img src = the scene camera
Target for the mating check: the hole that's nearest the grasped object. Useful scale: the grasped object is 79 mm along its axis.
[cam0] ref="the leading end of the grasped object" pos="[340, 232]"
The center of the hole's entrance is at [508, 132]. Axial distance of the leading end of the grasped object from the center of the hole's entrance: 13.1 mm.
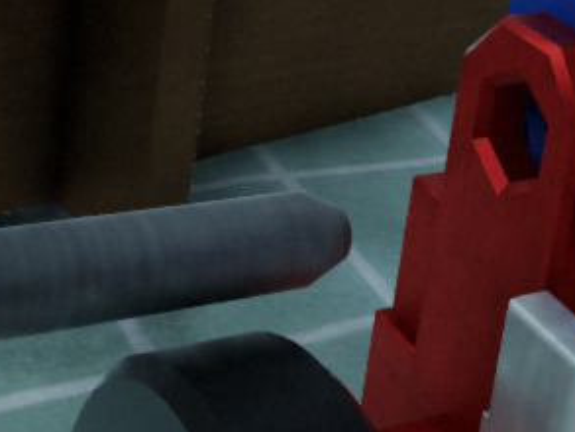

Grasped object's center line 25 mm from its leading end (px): [42, 277]
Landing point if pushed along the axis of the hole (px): [469, 212]
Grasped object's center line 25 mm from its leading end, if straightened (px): [40, 280]
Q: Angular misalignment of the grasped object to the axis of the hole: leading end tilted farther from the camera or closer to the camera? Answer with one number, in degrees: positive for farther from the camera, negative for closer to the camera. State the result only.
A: 1.2
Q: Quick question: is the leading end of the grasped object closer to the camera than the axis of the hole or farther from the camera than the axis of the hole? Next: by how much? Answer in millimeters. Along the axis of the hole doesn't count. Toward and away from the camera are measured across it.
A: Farther, 7.9 mm
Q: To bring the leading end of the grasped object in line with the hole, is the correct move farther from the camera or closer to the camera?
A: Closer
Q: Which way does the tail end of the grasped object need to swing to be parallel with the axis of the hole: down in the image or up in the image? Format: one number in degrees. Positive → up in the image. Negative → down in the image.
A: -0.5
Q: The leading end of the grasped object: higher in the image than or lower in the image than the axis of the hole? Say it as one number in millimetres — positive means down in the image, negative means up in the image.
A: 6.4
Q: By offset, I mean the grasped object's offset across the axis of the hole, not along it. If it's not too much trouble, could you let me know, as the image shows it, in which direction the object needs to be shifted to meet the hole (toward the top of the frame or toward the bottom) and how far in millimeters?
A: Toward the top of the frame, 6.4 mm
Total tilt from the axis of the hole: 1.3°
